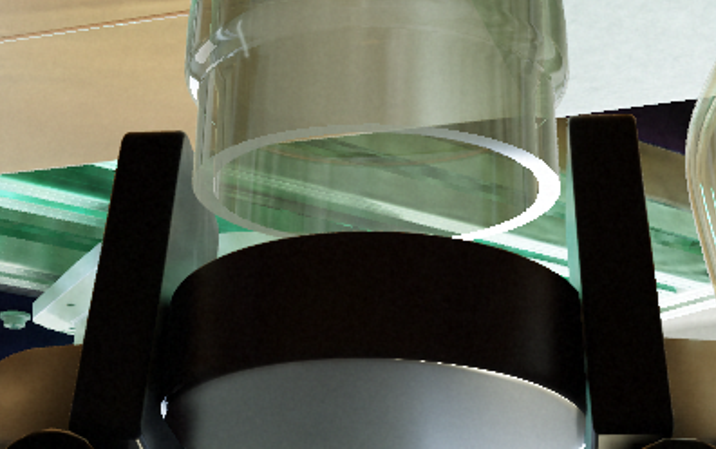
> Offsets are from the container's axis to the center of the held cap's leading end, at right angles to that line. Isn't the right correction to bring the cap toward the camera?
Yes
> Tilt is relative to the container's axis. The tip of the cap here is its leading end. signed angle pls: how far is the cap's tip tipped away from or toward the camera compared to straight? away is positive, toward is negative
+8°
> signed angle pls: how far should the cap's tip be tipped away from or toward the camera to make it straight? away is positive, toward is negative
-8°
